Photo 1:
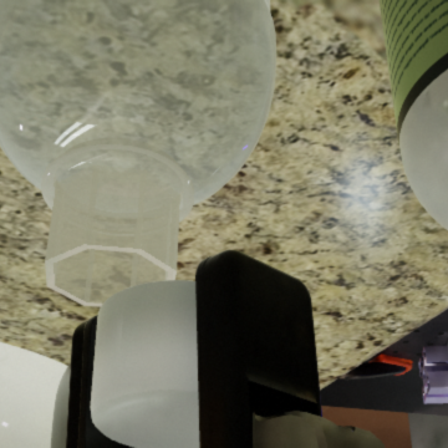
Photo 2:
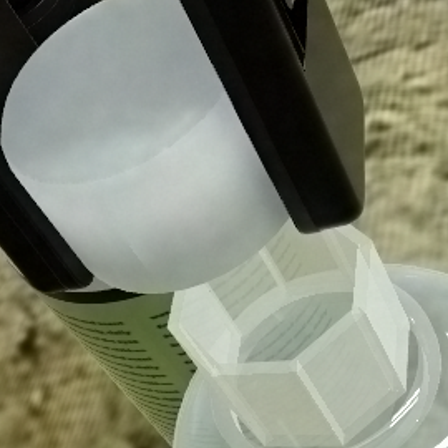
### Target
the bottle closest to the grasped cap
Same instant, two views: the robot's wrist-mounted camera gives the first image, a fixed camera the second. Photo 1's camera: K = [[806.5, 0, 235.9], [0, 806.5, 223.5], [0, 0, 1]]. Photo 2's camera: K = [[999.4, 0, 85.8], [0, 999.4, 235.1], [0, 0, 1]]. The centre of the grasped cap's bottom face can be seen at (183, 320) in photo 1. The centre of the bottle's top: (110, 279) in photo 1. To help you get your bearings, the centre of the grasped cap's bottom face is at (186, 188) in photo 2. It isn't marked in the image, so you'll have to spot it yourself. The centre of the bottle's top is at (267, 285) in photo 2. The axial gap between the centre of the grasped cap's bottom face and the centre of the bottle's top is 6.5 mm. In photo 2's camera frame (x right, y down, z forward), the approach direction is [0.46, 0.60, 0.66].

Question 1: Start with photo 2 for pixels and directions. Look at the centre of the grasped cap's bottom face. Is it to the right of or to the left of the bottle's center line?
left

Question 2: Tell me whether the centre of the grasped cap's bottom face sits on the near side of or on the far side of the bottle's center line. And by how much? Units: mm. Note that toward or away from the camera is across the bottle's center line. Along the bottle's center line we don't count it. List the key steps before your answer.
Photo 2: leading end at (186, 188), bottle at (267, 285)
Photo 1: leading end at (183, 320), bottle at (110, 279)
Let g be the gap along the axis, d the offset away from photo 2's camera, and s the offset to the right in photo 2
s ≈ -1.9 mm
In photo 2 it looks 13.9 mm out along the axis: 0.65 g + 0.76 d + 0.01 s = 13.9
In photo 1 it looks 13.0 mm across the axis (right is positive): 0.98 d - 0.2 s = 13.0
Solving: g = 6.4 mm, d = 12.9 mm
Answer: far side, 12.9 mm
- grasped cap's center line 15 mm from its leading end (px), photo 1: (179, 404)
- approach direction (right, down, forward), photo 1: [0.00, -0.84, 0.54]
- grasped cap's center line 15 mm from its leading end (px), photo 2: (128, 98)
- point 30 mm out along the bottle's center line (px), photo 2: (150, 93)
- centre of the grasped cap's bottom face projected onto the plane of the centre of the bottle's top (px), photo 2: (208, 222)
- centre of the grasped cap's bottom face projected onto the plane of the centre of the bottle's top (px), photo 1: (184, 287)

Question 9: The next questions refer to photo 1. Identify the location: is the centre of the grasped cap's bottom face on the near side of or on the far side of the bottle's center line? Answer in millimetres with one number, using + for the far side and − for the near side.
+1.4

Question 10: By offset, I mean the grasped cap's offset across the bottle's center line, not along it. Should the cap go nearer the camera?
Yes
